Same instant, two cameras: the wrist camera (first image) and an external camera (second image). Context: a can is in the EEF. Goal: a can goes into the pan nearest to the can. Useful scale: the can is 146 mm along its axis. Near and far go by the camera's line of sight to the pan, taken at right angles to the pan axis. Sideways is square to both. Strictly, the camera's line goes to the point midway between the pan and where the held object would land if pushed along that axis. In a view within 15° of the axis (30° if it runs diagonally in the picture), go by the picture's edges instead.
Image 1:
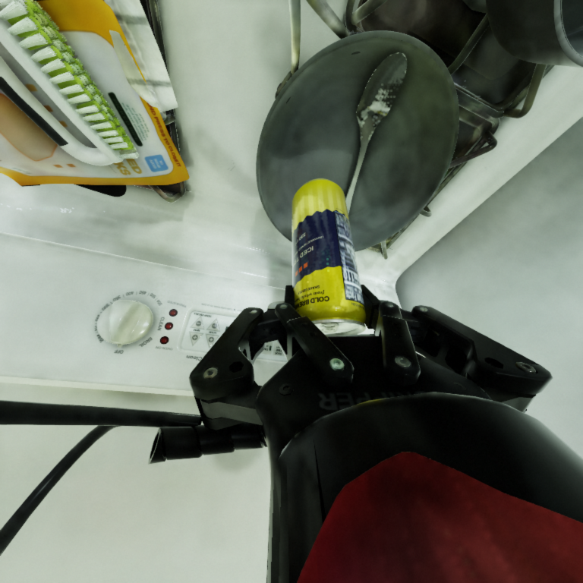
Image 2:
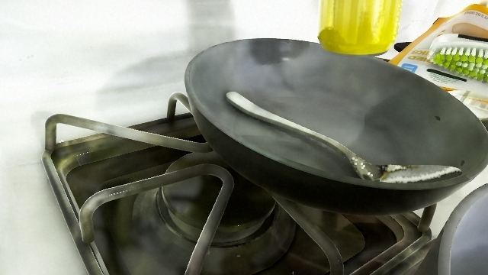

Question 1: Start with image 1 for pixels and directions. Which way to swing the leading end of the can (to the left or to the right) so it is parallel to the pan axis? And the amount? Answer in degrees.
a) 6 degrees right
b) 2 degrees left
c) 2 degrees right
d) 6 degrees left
b

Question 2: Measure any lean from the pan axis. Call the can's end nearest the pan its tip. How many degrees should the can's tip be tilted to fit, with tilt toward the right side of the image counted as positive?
-2°

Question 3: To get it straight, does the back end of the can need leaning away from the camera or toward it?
Toward the camera

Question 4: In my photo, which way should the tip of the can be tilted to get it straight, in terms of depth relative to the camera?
Away from the camera

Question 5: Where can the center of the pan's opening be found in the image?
[346, 185]

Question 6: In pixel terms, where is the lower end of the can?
[317, 198]

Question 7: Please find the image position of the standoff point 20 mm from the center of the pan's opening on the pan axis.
[349, 194]

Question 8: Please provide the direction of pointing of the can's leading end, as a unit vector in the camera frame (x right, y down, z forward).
[0.00, -0.91, 0.42]

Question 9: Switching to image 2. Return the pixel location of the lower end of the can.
[354, 49]

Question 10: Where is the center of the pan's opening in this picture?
[332, 90]

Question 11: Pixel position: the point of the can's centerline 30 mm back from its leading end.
[358, 6]

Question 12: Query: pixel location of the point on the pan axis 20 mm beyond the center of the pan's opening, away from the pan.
[340, 63]

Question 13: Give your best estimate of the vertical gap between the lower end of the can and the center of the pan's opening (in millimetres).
22 mm

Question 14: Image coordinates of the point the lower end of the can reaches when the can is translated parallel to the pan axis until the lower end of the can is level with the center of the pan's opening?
[345, 75]

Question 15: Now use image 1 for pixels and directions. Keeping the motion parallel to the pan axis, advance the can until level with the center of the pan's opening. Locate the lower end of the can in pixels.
[316, 189]

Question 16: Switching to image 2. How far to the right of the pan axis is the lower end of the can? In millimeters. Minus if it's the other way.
6

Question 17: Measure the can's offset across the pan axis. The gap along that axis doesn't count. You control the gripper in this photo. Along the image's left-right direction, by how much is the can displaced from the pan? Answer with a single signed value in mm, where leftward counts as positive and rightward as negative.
-6 mm

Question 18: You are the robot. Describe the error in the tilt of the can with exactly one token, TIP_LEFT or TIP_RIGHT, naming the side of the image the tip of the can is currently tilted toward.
TIP_RIGHT

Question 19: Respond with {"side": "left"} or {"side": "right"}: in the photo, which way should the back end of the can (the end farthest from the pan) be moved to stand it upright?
{"side": "right"}
